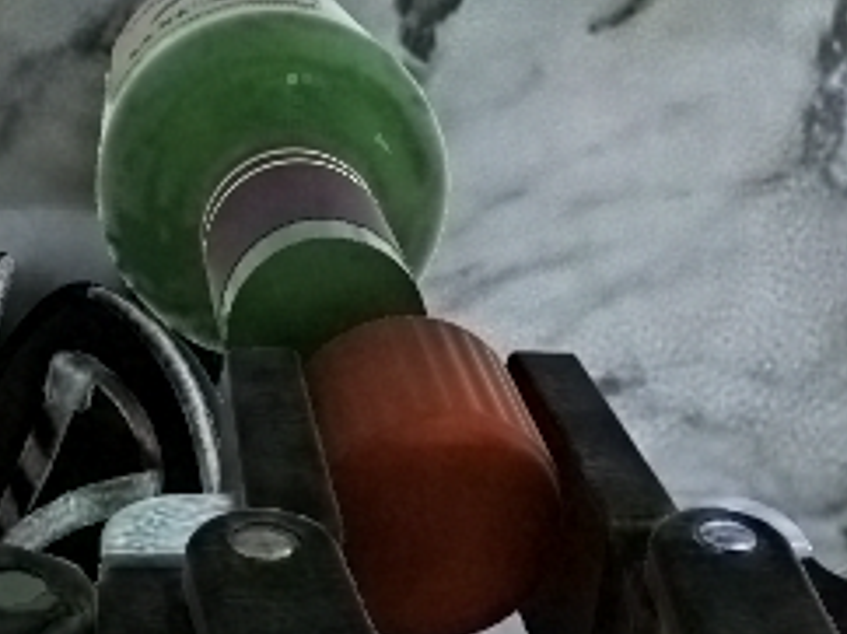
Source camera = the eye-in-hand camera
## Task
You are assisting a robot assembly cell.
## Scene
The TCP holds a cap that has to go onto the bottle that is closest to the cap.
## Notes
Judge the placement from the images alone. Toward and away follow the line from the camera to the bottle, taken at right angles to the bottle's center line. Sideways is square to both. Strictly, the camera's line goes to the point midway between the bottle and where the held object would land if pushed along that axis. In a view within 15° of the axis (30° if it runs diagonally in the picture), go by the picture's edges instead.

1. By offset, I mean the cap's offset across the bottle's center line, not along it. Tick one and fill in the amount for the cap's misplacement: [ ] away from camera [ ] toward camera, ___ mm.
Away from camera, 9.4 mm
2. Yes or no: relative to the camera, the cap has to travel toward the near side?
Yes
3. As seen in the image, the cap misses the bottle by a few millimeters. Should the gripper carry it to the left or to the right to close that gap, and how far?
To the left, 3.5 mm
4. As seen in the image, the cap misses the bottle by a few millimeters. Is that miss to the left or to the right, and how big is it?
To the right, 3.5 mm
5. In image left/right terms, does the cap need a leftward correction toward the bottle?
Yes
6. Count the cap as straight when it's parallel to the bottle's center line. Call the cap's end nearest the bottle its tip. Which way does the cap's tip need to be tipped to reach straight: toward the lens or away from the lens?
Away from the lens, by 7°.
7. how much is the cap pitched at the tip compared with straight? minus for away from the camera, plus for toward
+7°
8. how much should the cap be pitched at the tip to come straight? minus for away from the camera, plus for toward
-7°
